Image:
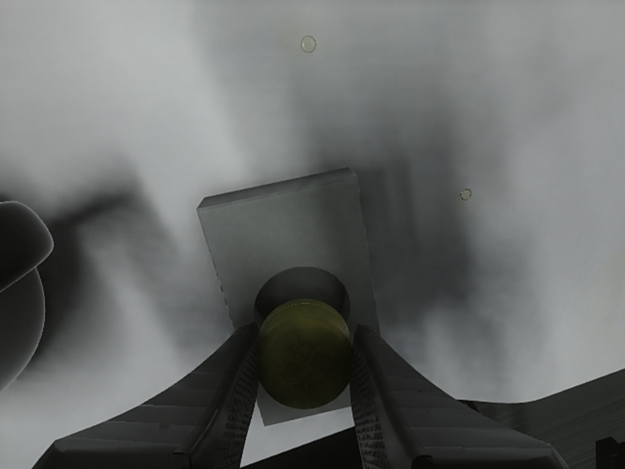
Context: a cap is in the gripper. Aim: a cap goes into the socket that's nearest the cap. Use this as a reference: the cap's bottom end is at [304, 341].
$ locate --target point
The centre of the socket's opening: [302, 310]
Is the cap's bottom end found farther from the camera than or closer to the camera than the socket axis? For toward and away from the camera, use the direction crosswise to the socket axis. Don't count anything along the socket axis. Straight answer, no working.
Farther
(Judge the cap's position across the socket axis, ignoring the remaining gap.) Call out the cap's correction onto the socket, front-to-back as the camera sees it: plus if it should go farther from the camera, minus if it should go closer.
-8.0 mm
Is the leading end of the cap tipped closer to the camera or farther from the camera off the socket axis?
Farther
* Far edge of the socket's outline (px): [308, 350]
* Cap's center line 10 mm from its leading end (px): [304, 355]
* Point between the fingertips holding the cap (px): [304, 349]
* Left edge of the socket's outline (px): [254, 318]
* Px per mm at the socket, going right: 2.8
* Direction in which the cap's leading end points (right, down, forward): [-0.04, -0.18, 0.98]
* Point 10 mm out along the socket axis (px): [305, 326]
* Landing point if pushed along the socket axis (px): [302, 330]
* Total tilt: 10°
